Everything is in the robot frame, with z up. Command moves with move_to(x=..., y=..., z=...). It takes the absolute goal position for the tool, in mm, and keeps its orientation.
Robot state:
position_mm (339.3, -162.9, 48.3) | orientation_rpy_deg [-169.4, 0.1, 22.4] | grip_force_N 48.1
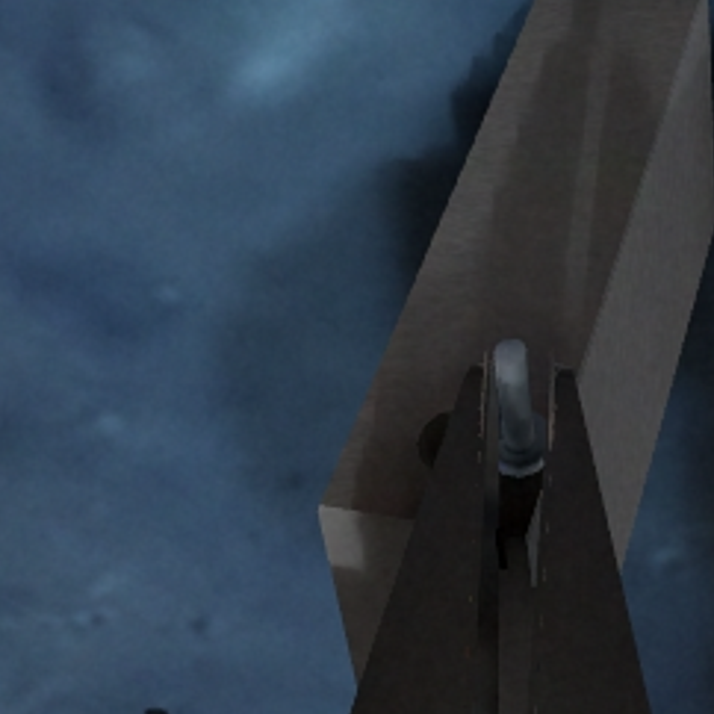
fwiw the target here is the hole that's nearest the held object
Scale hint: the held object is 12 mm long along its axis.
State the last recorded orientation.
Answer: [-169.4, 0.1, 22.4]
